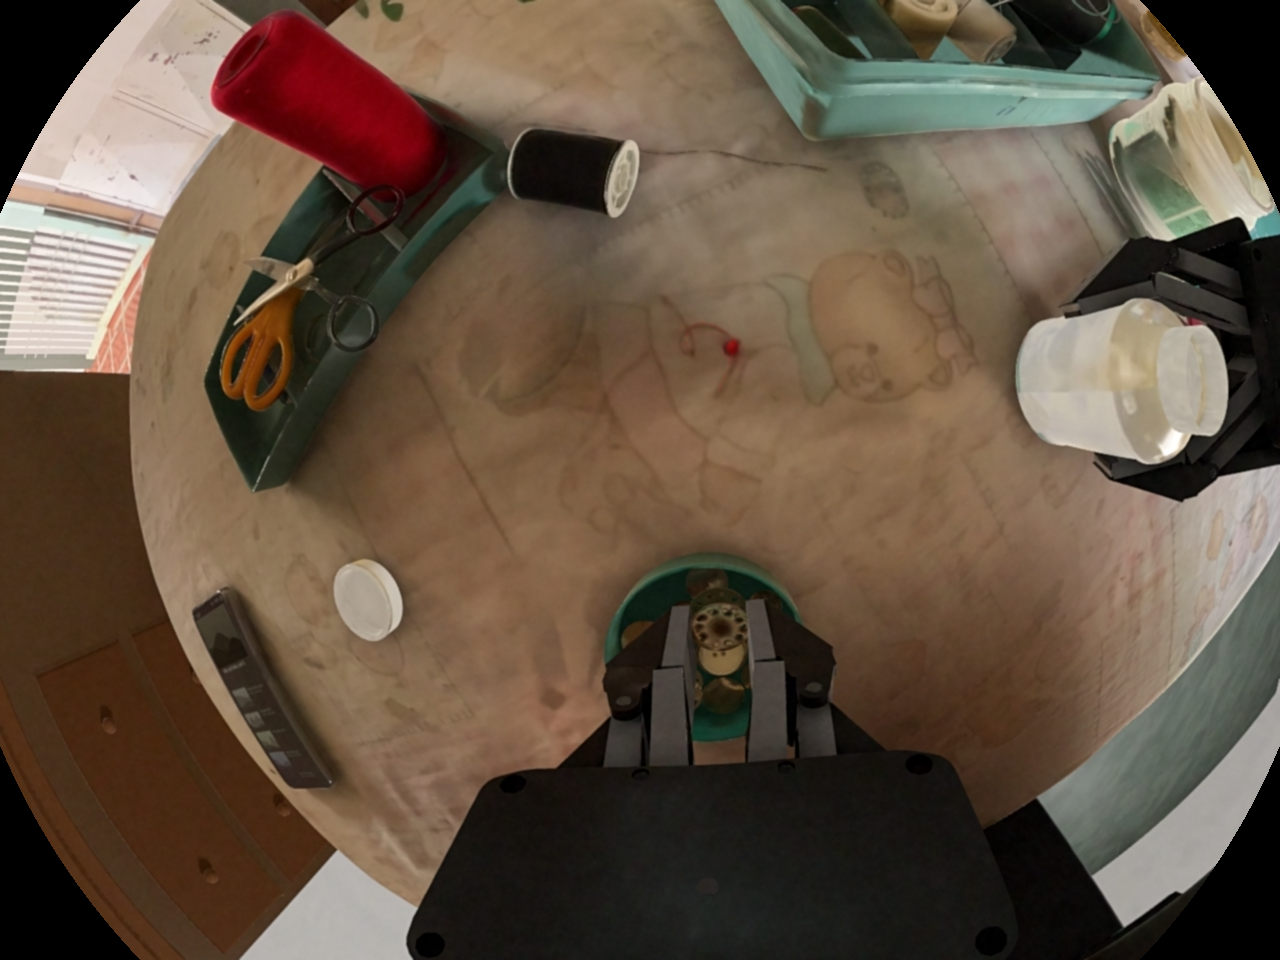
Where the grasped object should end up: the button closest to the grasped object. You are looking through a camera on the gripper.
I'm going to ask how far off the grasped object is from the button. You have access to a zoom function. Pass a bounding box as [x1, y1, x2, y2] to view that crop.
[650, 510, 790, 650]
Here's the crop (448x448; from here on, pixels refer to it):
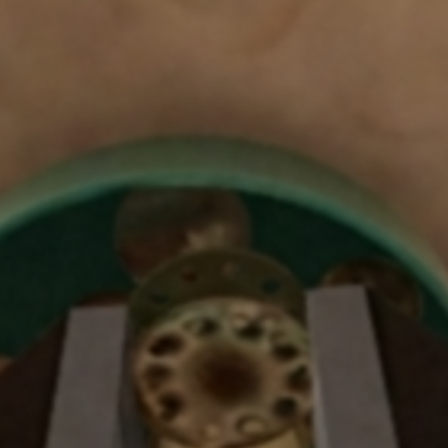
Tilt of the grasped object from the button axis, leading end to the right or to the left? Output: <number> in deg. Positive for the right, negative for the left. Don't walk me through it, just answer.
-1
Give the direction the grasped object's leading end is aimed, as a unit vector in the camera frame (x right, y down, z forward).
[0.12, -0.33, 0.94]
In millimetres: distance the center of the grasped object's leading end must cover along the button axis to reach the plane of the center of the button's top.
29.9 mm
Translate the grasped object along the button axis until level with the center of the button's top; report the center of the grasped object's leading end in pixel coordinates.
[216, 233]
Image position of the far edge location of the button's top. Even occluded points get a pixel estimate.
[182, 301]
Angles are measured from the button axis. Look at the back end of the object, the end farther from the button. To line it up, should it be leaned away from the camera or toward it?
Toward it
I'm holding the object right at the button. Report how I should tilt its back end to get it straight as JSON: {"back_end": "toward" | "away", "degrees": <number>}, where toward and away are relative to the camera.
{"back_end": "toward", "degrees": 12}
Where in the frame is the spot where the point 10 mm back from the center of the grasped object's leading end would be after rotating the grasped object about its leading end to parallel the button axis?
[219, 359]
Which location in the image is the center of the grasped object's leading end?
[218, 323]
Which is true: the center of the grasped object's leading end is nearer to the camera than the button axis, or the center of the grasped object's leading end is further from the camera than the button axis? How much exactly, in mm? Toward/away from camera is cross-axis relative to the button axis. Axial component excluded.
Nearer, 0.5 mm
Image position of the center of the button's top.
[182, 237]
